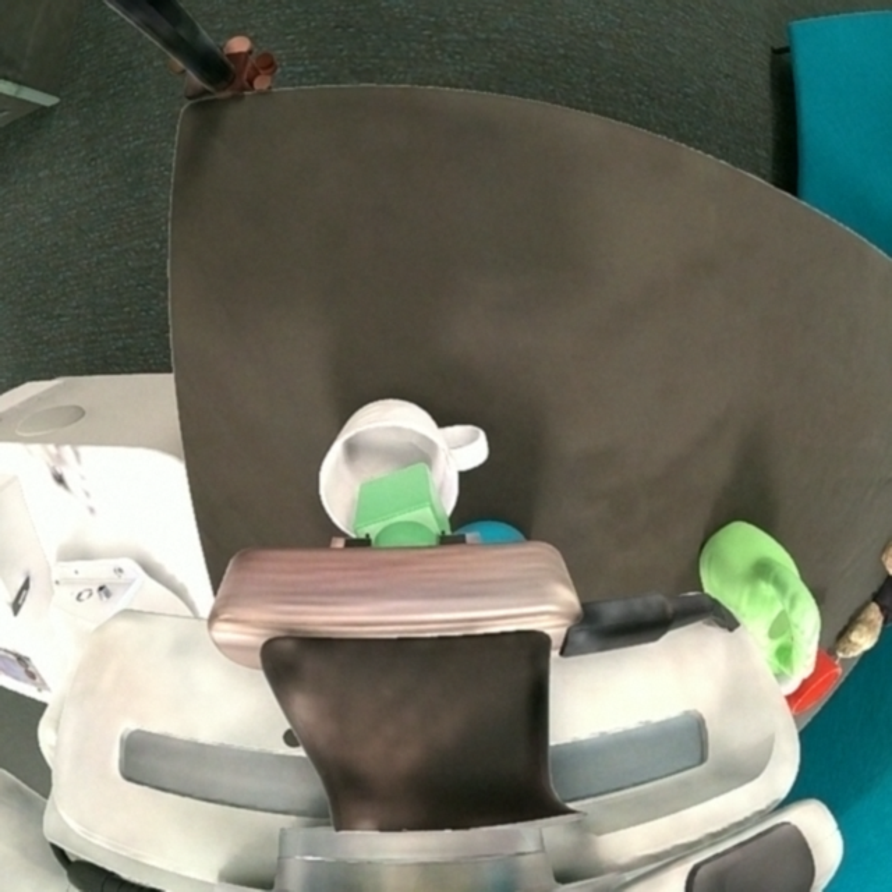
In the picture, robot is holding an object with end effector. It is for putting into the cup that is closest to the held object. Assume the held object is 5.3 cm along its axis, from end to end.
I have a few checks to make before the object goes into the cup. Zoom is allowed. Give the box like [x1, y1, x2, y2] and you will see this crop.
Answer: [240, 400, 500, 660]
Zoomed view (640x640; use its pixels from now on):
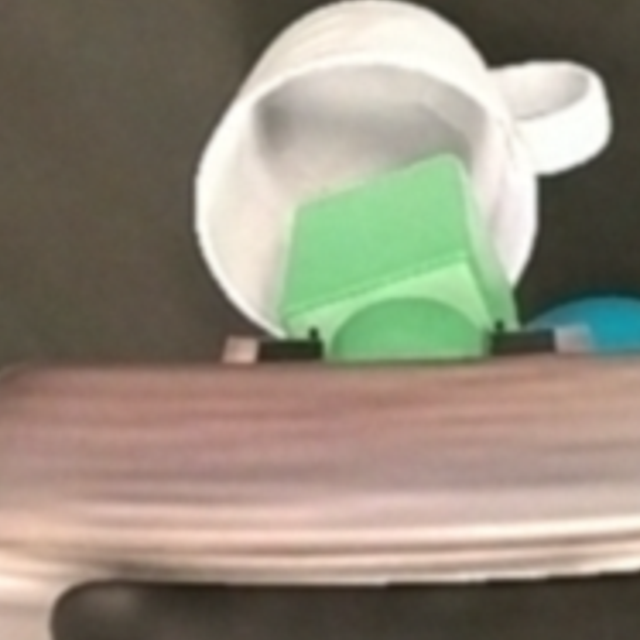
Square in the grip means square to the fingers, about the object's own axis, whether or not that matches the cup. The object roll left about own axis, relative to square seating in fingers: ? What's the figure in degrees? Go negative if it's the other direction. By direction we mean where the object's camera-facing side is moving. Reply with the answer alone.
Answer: 18
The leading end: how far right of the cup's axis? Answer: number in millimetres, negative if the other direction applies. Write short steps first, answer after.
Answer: Leading end at (404, 249), cup at (367, 217)
Gap along the axis ≈ 0.8 mm
Pushed straight in, it lands at (404, 246)
Its miss has a component of 36.5 px right
Scale that way ≈ 5.5 px/mm
Offset = 36.5 / 5.5 = 6.6 mm
Answer: 6.6
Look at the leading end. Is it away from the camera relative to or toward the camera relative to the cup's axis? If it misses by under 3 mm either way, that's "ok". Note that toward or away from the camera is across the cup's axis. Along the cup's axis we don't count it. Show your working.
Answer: Leading end at (404, 249), cup at (367, 217)
Gap along the axis ≈ 0.8 mm
Pushed straight in, it lands at (404, 246)
Its miss has a component of 28.9 px away from the camera
Scale that way ≈ 4.8 px/mm
Offset = 28.9 / 4.8 = 6.0 mm
Answer: Away
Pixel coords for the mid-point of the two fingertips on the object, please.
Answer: (408, 359)
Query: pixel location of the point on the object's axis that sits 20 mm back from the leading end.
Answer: (406, 309)
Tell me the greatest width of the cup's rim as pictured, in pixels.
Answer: 321
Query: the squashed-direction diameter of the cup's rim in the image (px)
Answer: 288
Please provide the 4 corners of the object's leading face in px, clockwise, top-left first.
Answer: (290, 205), (456, 147), (513, 289), (357, 340)
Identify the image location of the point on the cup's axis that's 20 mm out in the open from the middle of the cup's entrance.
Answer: (365, 275)
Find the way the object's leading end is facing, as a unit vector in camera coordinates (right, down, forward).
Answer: [-0.10, -0.40, 0.91]
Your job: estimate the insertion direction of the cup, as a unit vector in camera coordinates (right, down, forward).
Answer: [-0.10, -0.39, 0.92]
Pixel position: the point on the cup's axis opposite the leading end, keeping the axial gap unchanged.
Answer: (367, 219)
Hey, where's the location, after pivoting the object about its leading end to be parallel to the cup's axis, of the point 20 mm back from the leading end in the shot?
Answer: (406, 309)
